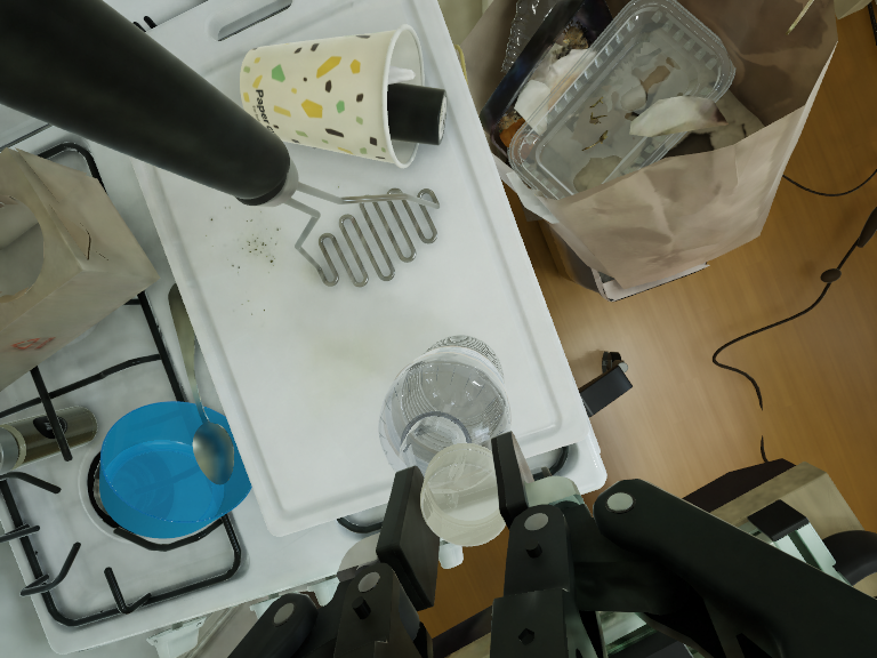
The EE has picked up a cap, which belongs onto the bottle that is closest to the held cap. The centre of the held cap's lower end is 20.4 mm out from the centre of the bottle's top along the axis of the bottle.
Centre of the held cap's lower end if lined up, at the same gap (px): [424, 478]
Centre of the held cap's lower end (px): [467, 484]
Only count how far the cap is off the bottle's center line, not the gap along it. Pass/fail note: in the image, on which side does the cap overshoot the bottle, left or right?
Right
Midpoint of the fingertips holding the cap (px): [465, 473]
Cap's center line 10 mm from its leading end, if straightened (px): [465, 498]
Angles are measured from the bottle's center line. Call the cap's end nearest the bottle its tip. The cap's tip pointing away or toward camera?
toward
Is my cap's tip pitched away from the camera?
No.
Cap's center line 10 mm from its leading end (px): [465, 500]
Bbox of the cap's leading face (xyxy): [424, 442, 510, 524]
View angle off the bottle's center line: 21°
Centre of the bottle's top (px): [432, 456]
